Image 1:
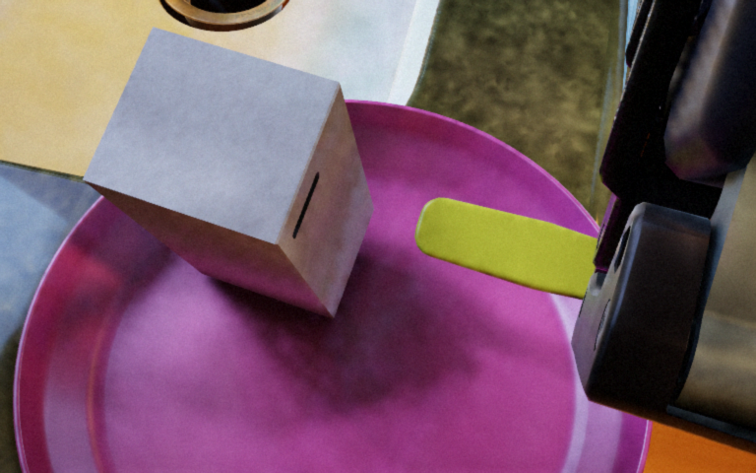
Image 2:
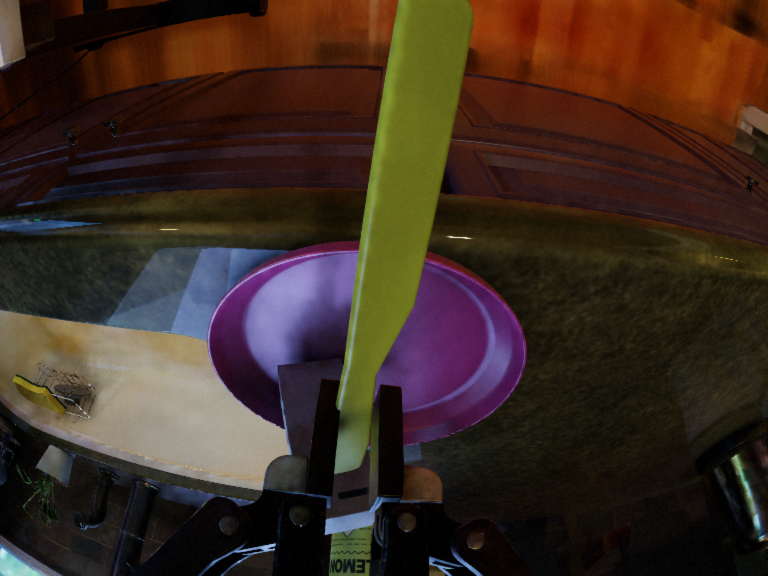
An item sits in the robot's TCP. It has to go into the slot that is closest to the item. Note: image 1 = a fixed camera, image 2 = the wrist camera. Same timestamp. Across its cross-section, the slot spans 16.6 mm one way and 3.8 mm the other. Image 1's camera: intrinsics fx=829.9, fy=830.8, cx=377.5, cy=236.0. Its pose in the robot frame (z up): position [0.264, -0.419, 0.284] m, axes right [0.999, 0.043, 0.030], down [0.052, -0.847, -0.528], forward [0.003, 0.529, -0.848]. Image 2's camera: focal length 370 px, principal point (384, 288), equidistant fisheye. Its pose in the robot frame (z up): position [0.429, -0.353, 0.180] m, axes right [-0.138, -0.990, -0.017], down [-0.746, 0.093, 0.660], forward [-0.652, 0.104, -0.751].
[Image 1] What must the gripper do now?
Shift the item 4.4 mm down in the image and 6.6 mm towards the camera. Then slide it straight in.
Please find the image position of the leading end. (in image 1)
(418, 221)
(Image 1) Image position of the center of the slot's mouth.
(306, 205)
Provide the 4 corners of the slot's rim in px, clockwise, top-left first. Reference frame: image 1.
(317, 170), (319, 175), (294, 240), (291, 235)
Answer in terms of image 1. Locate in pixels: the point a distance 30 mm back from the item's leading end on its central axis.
(543, 257)
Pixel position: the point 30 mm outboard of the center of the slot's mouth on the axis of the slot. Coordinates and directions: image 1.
(429, 245)
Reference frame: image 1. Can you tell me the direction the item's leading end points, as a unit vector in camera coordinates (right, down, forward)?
[-0.95, -0.28, 0.16]
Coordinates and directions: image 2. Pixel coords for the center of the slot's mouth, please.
(354, 493)
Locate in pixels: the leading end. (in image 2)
(344, 469)
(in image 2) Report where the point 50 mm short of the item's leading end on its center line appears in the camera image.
(353, 421)
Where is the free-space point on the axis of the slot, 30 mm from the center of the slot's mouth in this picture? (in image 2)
(361, 474)
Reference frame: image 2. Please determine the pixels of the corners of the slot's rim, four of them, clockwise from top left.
(337, 493), (369, 486), (371, 493), (339, 499)
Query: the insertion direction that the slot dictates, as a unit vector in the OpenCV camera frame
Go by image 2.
[-0.17, 0.74, 0.65]
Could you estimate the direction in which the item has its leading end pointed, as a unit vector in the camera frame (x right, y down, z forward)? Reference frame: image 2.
[-0.15, 0.73, 0.67]
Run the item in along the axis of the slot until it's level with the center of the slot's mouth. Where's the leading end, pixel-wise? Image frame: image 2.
(340, 485)
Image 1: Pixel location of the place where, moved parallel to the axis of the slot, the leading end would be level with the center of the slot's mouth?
(318, 189)
